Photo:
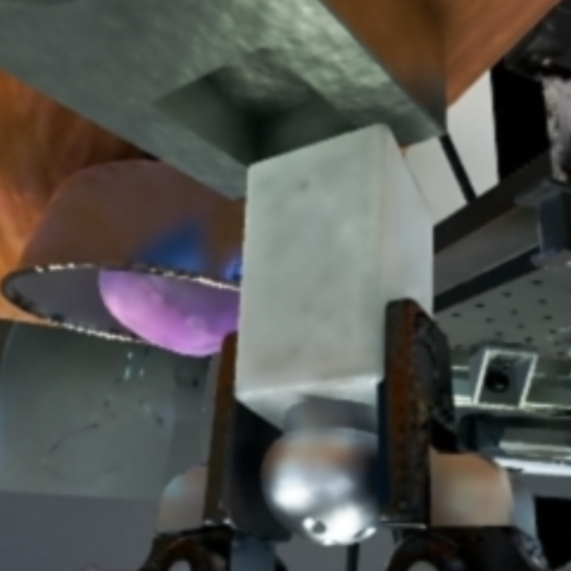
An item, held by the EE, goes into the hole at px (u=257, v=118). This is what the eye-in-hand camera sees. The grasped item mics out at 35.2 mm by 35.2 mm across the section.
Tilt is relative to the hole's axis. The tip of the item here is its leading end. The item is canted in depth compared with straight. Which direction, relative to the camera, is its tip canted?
Away from the camera
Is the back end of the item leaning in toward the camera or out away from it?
toward
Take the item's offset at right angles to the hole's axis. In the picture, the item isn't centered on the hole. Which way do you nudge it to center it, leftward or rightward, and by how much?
Leftward, 22 mm
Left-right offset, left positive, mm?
-22 mm
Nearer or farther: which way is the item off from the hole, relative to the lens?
Farther
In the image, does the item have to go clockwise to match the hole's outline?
No.
